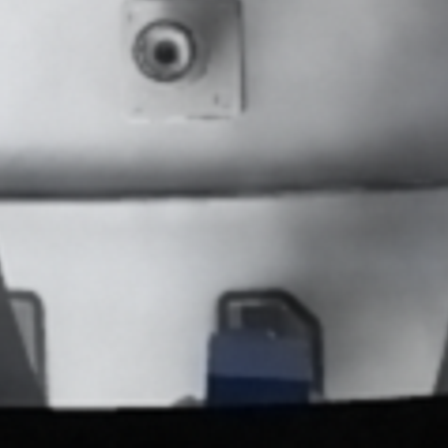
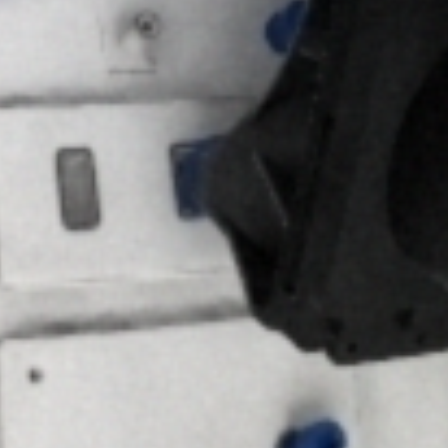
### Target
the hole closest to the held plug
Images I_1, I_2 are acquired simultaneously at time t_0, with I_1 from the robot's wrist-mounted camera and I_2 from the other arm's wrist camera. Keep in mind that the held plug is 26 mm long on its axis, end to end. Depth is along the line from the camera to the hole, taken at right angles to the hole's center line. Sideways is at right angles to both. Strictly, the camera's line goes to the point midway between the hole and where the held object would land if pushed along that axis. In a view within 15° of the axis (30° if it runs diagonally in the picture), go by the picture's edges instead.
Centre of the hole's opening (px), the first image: (268, 370)
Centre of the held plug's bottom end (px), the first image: (251, 384)
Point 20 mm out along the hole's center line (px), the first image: (254, 398)
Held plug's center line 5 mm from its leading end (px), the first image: (251, 397)
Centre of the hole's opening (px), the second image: (194, 180)
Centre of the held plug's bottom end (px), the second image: (192, 183)
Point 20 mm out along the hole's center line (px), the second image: (224, 160)
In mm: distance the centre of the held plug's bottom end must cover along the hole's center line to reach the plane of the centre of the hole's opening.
Hard to tell at this size: probably 0 to 34 mm. A closer look would settle it.
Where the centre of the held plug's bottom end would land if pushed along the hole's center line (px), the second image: (188, 186)
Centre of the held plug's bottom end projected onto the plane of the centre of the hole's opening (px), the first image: (252, 381)
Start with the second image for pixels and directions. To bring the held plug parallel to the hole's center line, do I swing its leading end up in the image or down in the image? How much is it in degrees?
Can't tell exactly from this view: probably between 10.0° up and 26.0° down. A closer look or another angle would help.
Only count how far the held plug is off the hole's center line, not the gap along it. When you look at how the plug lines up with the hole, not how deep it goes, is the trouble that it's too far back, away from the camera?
No
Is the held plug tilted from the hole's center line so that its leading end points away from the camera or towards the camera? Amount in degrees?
Hard to tell from this view: probably between 29.0° towards and 7.0° away. A closer look or another angle would help.
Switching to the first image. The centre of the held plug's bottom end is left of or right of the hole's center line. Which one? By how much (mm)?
Left, 2.1 mm
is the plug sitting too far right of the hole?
no
